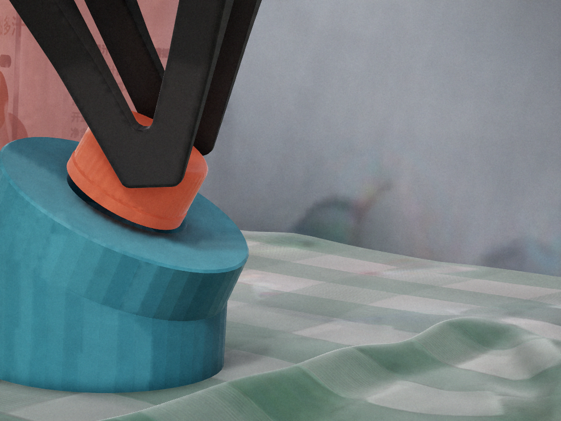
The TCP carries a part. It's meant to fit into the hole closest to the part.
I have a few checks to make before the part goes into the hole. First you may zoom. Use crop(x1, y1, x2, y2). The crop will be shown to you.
crop(40, 70, 310, 340)
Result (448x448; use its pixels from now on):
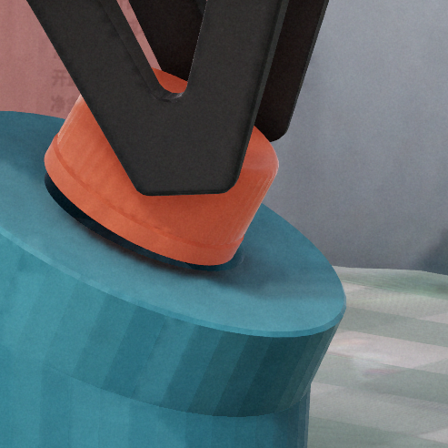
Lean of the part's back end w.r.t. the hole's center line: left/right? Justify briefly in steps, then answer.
Leading end at [141, 203]
10 mm back along its center line: [170, 149]
If it were straight, that would be at [165, 146]
The difference has a component of 5.8 px right
At about 6.54 px/mm, that's 5.8 / 6.54 = 0.9 mm
Its back end leans asin(0.9 / 10) = 5° that way, so its leading end points left
Answer: Right
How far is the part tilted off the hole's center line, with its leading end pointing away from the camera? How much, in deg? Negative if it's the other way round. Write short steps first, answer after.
Leading end at [141, 203]
10 mm back along its center line: [170, 149]
If it were straight, that would be at [165, 146]
The difference has a component of 0.4 px towards the camera
At about 1.98 px/mm, that's 0.4 / 1.98 = 0.2 mm
Its back end leans asin(0.2 / 10) = 1° that way, so its leading end points away from the camera
Answer: +1
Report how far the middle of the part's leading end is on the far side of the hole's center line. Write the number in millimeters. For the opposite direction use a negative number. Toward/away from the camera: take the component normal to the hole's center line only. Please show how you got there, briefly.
Leading end at [141, 203], hole at [145, 215]
Gap along the axis ≈ 3.7 mm
Pushed straight in, it lands at [132, 223]
Its miss has a component of 12.7 px towards the camera
Scale that way ≈ 2.15 px/mm
Offset = 12.7 / 2.15 = 5.9 mm
Answer: -5.9
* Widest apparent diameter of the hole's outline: 215 px
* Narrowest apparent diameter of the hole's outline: 72 px
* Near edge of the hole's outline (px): [130, 250]
